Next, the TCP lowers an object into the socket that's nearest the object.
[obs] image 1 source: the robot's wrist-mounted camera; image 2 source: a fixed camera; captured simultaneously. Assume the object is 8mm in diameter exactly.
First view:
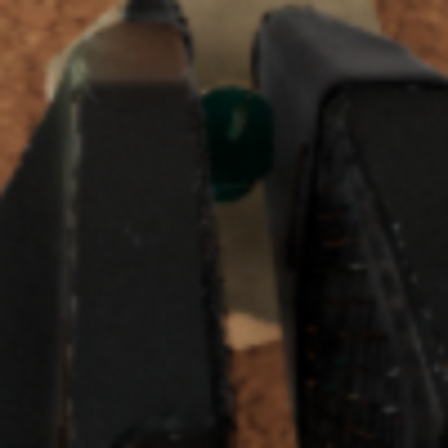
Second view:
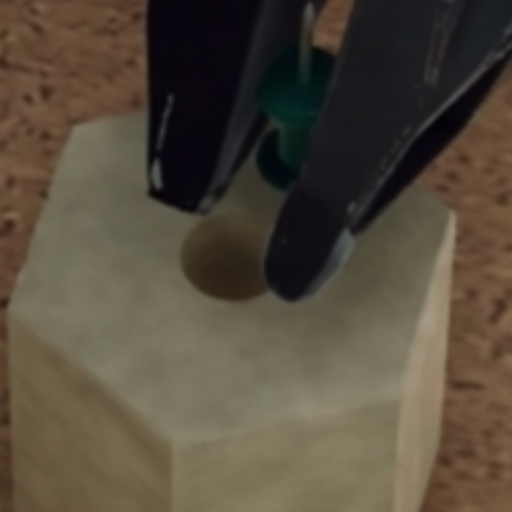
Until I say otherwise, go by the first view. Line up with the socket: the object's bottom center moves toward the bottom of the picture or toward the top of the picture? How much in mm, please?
5.6 mm up
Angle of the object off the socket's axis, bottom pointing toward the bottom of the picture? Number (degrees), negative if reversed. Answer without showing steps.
1
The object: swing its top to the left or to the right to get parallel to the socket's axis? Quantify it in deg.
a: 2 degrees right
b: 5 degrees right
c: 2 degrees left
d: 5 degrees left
a
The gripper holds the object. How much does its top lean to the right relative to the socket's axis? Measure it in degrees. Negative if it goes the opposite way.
-2
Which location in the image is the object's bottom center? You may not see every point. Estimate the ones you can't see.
[219, 166]
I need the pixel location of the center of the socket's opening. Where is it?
[237, 124]
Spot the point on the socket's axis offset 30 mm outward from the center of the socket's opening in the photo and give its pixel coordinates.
[293, 33]
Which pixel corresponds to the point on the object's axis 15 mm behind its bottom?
[236, 126]
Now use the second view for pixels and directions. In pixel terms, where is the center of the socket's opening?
[233, 257]
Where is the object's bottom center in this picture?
[296, 166]
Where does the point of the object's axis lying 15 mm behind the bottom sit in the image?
[304, 65]
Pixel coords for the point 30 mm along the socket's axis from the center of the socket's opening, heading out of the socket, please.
[237, 46]
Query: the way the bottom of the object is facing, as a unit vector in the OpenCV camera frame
[-0.11, 0.52, 0.85]
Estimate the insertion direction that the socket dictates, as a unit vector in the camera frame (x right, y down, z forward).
[-0.08, 0.55, 0.83]
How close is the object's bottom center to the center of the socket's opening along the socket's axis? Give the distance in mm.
8.2 mm
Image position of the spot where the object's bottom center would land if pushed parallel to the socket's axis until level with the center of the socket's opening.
[294, 222]
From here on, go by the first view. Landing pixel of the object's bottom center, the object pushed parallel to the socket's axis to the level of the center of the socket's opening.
[208, 182]
